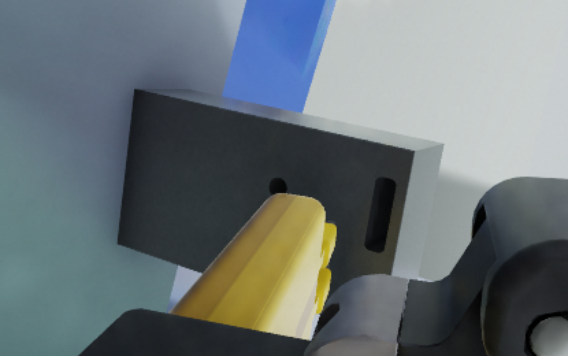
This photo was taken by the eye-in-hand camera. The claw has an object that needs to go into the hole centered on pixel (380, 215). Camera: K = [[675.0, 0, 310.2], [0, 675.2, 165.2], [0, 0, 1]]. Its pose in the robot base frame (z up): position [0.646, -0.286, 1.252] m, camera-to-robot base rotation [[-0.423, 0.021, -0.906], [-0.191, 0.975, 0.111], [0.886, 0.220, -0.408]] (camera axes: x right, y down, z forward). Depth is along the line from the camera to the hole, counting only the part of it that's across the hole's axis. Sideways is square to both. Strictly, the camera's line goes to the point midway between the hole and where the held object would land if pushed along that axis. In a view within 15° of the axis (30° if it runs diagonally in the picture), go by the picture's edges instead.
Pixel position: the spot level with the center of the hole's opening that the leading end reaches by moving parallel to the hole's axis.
(341, 244)
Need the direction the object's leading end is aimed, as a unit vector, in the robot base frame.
[-0.95, -0.13, -0.29]
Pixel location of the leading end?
(328, 251)
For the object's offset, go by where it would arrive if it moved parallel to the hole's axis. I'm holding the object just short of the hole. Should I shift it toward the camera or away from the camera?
I should shift it toward the camera.
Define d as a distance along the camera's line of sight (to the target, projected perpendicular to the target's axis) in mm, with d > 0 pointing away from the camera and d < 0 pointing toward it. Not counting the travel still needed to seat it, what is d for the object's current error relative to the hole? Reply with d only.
19.1
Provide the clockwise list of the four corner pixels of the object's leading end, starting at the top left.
(328, 220), (335, 221), (327, 281), (321, 280)
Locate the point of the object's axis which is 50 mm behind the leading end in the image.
(302, 311)
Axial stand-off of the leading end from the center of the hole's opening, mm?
11.5 mm
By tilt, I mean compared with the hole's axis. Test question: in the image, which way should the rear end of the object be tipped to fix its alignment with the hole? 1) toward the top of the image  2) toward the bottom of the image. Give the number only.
1
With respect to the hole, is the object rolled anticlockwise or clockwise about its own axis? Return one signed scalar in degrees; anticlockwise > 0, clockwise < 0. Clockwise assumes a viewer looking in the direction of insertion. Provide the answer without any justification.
2
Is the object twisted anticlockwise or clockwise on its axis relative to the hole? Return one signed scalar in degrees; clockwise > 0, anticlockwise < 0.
-2
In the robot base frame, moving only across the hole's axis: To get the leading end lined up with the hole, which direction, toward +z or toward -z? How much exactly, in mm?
+z, 12.7 mm
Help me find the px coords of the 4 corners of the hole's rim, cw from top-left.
(376, 175), (397, 180), (383, 254), (363, 248)
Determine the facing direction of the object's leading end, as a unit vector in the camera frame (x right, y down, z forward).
[0.17, -0.21, 0.96]
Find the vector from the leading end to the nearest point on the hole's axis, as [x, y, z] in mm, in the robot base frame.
[1.1, -14.7, 12.7]
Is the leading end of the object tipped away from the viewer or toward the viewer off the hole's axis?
Away
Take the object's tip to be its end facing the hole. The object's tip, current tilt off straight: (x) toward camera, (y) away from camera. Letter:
y
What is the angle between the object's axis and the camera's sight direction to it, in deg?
21 deg
